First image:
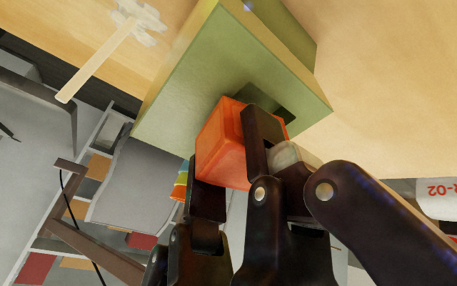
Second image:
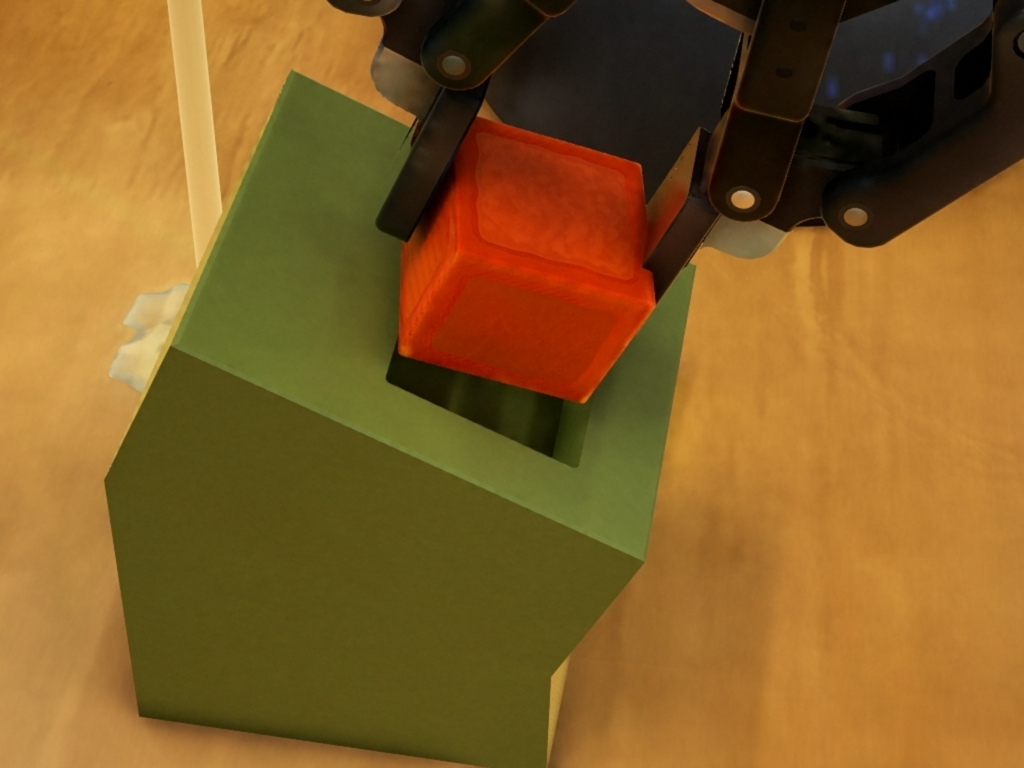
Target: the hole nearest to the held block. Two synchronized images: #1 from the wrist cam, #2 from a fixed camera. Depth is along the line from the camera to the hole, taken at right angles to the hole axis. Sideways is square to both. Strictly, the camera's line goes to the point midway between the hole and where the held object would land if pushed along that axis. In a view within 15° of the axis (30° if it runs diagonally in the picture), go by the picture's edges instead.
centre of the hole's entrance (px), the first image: [249, 121]
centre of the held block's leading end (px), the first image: [237, 128]
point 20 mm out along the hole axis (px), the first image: [253, 147]
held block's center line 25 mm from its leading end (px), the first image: [241, 166]
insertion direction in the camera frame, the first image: [-0.02, -0.75, 0.66]
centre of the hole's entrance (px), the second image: [500, 353]
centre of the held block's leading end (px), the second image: [491, 303]
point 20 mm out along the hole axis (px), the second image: [546, 283]
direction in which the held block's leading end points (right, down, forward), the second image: [-0.39, 0.59, 0.71]
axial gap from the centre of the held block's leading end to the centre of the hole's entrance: 5.4 mm
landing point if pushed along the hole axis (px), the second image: [480, 321]
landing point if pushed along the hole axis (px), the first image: [236, 122]
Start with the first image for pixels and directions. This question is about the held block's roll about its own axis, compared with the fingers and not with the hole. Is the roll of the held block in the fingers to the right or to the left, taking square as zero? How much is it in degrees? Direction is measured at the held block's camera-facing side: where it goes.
left, 12 degrees
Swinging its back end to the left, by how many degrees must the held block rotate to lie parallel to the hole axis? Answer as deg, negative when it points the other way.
+1
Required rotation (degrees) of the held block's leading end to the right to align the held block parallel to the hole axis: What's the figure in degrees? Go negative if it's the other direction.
+1
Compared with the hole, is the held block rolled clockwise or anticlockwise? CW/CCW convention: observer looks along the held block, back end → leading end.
anticlockwise
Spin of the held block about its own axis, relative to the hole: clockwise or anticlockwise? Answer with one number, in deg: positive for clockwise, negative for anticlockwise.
-12
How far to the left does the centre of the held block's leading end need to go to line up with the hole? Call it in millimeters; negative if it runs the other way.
-7.6
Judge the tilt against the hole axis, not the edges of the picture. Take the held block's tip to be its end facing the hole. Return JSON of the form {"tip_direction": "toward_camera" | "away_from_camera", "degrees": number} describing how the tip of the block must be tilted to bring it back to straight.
{"tip_direction": "away_from_camera", "degrees": 3}
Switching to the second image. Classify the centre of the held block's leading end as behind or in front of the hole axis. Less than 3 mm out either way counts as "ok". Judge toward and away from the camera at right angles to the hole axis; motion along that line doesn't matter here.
behind
